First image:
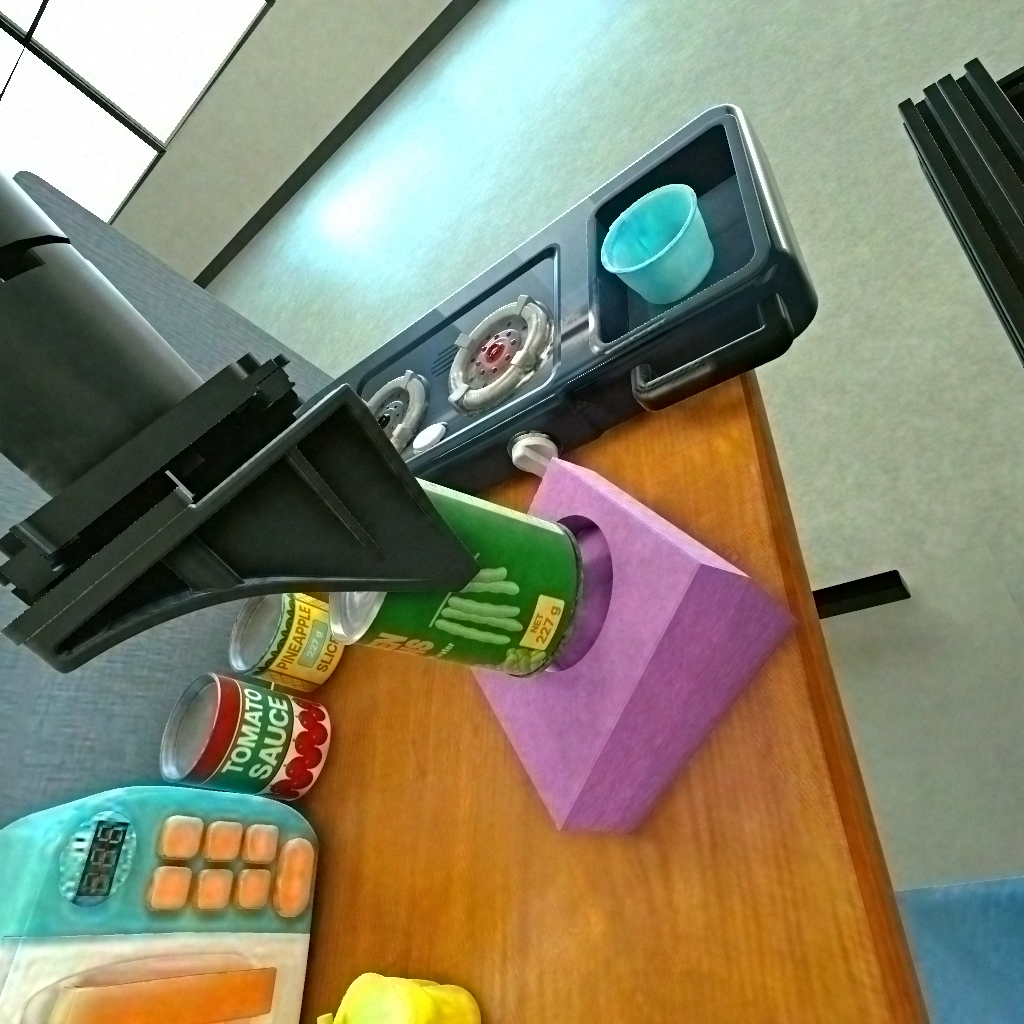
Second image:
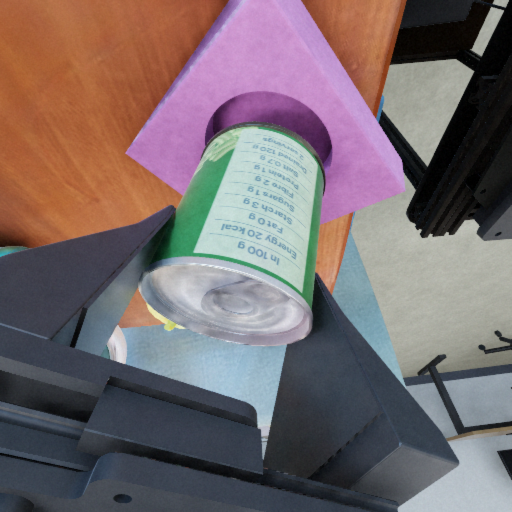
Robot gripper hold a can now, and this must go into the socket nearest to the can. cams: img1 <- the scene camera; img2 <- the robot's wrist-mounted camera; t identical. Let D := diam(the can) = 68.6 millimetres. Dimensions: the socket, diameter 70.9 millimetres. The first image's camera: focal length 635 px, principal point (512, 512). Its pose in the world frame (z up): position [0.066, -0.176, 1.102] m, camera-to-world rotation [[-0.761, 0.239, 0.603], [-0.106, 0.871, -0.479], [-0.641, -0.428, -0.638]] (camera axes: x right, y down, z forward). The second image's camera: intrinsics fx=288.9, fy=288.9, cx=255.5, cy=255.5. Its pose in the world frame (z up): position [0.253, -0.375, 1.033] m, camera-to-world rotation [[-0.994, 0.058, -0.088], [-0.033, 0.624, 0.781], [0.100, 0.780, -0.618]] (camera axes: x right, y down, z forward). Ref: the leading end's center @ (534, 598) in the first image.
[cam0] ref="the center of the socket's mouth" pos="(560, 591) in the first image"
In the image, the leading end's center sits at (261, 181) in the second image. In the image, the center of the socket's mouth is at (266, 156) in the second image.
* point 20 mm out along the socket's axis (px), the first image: (523, 583)
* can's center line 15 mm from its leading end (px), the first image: (505, 590)
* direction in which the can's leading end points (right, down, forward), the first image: [0.84, 0.28, 0.46]
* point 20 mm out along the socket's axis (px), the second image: (260, 181)
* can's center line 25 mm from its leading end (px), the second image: (252, 213)
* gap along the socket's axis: 13.9 mm
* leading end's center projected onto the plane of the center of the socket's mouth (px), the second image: (266, 164)
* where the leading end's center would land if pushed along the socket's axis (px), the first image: (560, 603)

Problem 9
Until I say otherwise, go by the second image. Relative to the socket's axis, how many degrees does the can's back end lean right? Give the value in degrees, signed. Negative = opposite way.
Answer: -1

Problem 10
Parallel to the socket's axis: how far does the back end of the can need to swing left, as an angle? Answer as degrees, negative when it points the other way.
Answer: -1

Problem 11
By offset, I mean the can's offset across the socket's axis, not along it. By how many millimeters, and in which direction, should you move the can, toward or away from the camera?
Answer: 5.6 mm toward the camera

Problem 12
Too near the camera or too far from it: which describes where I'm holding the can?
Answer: Too far from it.

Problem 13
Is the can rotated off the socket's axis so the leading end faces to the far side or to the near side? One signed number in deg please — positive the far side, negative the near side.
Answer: 2

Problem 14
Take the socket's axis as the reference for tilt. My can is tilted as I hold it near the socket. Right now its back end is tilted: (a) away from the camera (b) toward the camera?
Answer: b
